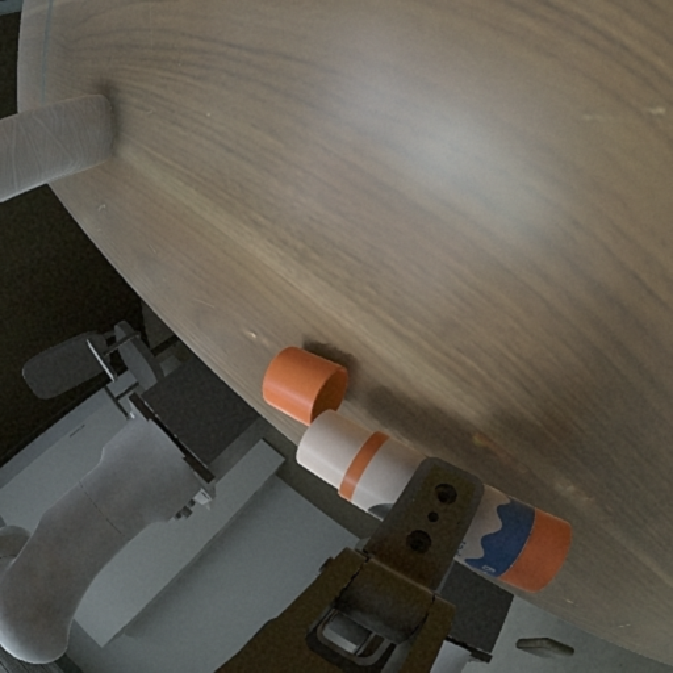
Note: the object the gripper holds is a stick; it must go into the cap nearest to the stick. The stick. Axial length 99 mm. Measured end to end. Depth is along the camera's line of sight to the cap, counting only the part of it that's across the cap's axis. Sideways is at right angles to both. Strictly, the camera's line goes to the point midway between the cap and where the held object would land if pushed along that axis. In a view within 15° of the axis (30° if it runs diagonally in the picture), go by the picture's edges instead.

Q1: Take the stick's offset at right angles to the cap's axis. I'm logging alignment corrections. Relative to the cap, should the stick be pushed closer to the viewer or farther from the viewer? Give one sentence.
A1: It should be pushed farther from the viewer.
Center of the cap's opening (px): (330, 398)
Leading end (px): (316, 437)
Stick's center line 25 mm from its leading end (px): (371, 470)
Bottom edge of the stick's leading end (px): (300, 464)
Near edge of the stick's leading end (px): (304, 433)
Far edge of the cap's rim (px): (339, 404)
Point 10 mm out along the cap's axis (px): (352, 408)
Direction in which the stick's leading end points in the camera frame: [-0.82, -0.38, 0.44]
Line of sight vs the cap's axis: 69°
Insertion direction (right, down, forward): [-0.85, -0.33, 0.42]
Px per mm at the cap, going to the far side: 0.9
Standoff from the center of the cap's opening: 0.34 cm
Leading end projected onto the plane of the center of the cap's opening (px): (309, 433)
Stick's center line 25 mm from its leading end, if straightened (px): (373, 466)
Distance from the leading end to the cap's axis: 1.64 cm
